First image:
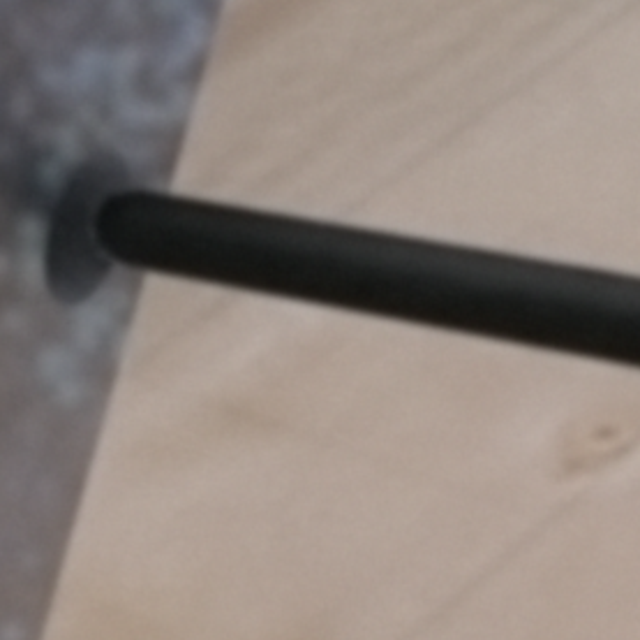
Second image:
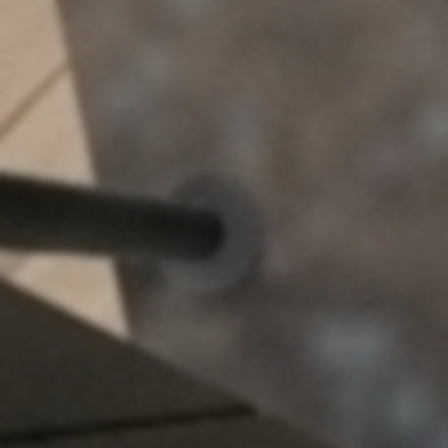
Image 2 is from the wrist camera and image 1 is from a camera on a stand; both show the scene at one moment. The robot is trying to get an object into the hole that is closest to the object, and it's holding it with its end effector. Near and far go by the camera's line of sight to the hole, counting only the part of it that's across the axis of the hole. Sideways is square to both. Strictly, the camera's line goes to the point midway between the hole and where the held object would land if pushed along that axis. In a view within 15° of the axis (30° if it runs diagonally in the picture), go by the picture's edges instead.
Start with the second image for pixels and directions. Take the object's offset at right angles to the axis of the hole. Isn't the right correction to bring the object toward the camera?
No
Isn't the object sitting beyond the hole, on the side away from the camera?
No
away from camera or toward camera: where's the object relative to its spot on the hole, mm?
toward camera, 1 mm
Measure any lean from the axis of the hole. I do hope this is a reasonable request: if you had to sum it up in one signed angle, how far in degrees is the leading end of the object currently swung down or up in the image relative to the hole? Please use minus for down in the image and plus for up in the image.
+10°
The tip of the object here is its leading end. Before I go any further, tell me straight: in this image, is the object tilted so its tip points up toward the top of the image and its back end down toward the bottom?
Yes
